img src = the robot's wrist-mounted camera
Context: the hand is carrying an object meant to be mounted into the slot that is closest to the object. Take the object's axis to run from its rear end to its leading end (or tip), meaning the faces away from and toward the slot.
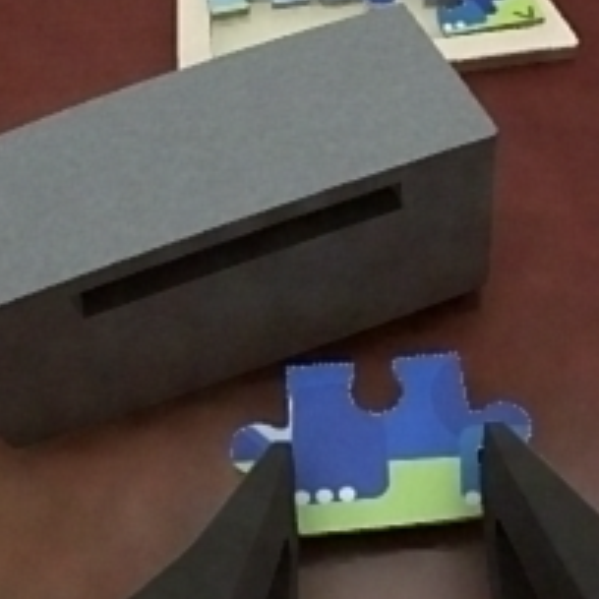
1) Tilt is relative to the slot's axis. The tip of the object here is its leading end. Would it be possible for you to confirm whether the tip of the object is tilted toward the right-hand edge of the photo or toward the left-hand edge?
It is tilted toward the right-hand edge.
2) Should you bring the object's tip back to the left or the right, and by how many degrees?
The left, 14°
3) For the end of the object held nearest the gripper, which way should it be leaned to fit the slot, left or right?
right
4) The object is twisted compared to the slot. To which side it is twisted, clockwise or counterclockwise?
Clockwise
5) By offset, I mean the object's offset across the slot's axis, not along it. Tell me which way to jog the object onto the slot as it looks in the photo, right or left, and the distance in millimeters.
Left, 13.7 millimeters
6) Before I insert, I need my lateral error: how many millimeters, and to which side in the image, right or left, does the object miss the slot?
13.7 mm, right
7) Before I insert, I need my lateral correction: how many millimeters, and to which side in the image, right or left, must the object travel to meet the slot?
13.7 mm, left
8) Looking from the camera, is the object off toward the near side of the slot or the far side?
Far side
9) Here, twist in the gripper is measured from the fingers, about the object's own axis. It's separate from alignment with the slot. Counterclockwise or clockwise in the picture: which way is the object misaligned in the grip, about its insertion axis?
clockwise
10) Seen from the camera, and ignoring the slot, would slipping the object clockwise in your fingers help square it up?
No
